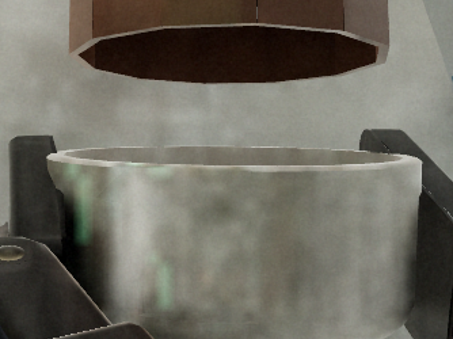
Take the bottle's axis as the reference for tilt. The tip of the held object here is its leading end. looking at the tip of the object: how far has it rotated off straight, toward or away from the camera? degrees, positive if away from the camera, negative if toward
-9°
